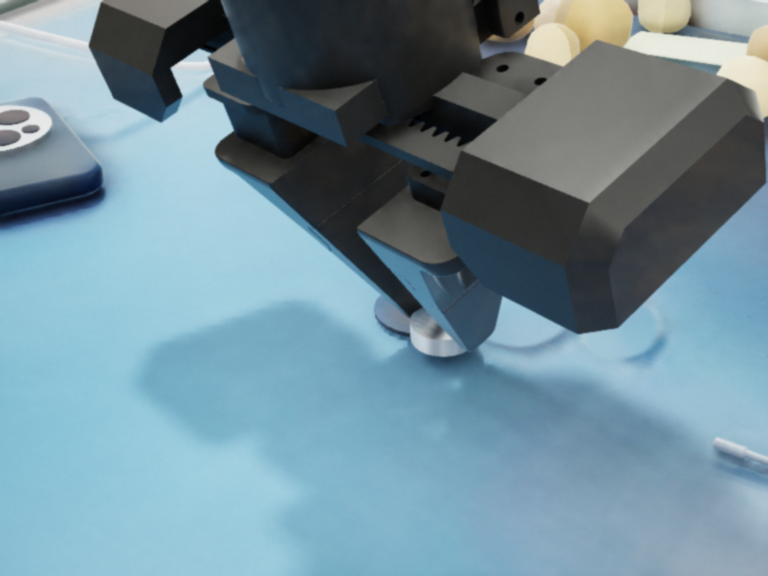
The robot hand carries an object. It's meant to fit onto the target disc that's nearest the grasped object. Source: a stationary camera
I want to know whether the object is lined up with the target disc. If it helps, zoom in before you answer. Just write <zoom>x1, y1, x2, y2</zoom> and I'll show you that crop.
<zoom>300, 170, 580, 450</zoom>
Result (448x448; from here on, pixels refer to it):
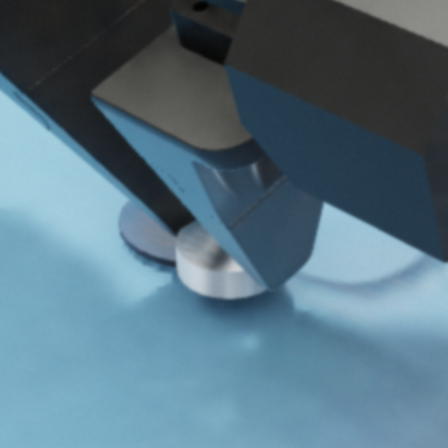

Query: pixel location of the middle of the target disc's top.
(195, 219)

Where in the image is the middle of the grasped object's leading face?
(231, 266)

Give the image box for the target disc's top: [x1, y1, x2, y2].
[118, 179, 271, 262]

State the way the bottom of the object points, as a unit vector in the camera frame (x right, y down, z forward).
[0.06, 0.84, 0.55]

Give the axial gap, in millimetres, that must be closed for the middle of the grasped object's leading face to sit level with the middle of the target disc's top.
2.1 mm

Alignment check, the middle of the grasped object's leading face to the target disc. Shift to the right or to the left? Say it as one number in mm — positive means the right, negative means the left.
-6.8

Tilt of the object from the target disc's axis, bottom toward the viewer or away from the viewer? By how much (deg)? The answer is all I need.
away, 2°

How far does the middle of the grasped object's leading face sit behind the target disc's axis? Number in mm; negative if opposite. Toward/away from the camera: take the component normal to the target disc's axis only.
-19.3

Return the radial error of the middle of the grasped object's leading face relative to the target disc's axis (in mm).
20.5 mm
